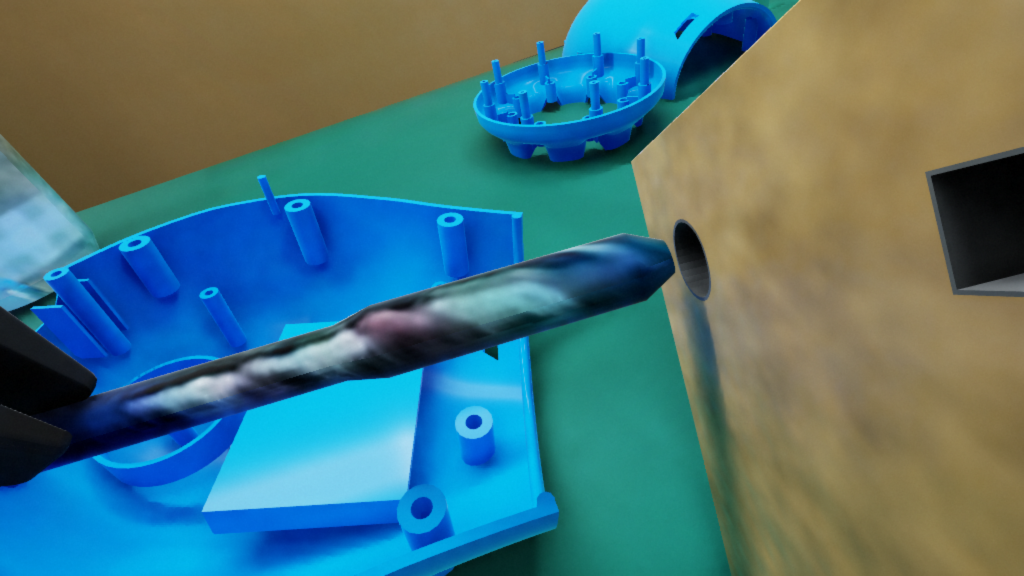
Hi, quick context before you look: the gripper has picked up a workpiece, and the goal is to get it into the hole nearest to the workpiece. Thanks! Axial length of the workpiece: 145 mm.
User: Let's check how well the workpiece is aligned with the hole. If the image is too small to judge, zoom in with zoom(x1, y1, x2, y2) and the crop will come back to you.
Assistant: zoom(460, 90, 780, 410)
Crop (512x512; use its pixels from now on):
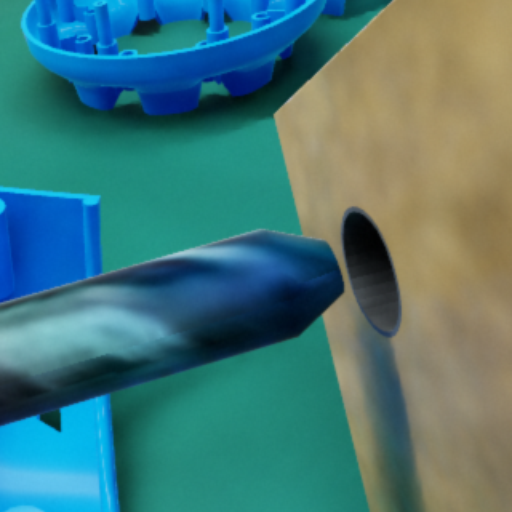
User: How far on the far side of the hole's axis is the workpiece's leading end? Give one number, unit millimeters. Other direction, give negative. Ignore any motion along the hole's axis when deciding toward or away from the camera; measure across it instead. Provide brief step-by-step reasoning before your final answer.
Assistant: Leading end at x=333, y=266, hole at x=369, y=271
Gap along the axis ≈ 3.2 mm
Pushed straight in, it lands at x=363, y=259
Its miss has a component of 2.5 px away from the camera
Scale that way ≈ 3.74 px/mm
Offset = 2.5 / 3.74 = 0.7 mm
=> 0.7
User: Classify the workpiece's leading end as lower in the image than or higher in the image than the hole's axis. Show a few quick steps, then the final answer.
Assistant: Leading end at x=333, y=266, hole at x=369, y=271
Gap along the axis ≈ 3.2 mm
Pushed straight in, it lands at x=363, y=259
Its miss has a component of 13.5 px up in the image
Scale that way ≈ 9.67 px/mm
Offset = 13.5 / 9.67 = 1.4 mm
=> Higher
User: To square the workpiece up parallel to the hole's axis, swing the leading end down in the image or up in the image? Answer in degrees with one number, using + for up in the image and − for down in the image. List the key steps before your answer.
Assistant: Leading end at x=333, y=266
30 mm back along its center line: x=58, y=347
If it were straight, that would be at x=53, y=336
The difference has a component of 12.3 px down in the image
At about 9.53 px/mm, that's 12.3 / 9.53 = 1.3 mm
Its back end leans asin(1.3 / 30) = 2° that way, so its leading end points up in the image
=> -2
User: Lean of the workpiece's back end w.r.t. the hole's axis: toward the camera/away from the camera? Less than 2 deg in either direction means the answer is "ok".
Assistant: Away
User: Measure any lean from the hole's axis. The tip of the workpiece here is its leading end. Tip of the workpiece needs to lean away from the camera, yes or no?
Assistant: Yes
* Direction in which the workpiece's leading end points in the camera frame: [0.96, -0.28, -0.05]
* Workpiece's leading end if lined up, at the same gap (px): x=339, y=278
